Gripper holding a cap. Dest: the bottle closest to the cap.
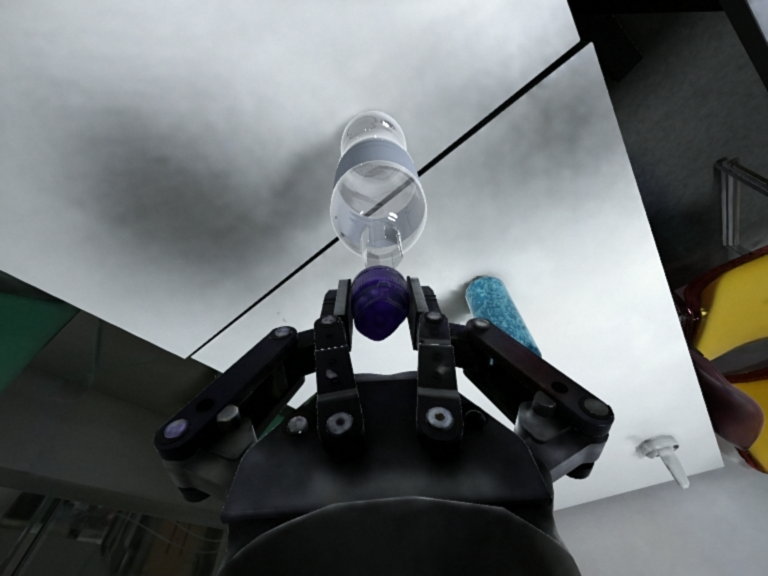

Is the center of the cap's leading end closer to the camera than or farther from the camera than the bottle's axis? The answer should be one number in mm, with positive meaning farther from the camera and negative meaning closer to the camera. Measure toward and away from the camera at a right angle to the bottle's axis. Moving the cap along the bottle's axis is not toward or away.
3
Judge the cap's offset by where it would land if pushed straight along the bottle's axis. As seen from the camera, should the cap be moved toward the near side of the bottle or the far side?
near
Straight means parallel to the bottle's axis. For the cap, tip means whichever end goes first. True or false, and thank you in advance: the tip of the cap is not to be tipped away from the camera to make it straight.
True
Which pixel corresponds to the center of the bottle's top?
(381, 256)
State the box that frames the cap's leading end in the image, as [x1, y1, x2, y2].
[350, 265, 408, 316]
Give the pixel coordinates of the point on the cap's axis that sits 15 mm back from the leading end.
(380, 306)
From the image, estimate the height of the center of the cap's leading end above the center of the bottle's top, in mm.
30
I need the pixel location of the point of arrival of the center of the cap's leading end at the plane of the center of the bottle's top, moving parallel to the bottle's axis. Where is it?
(377, 260)
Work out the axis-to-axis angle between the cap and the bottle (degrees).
11
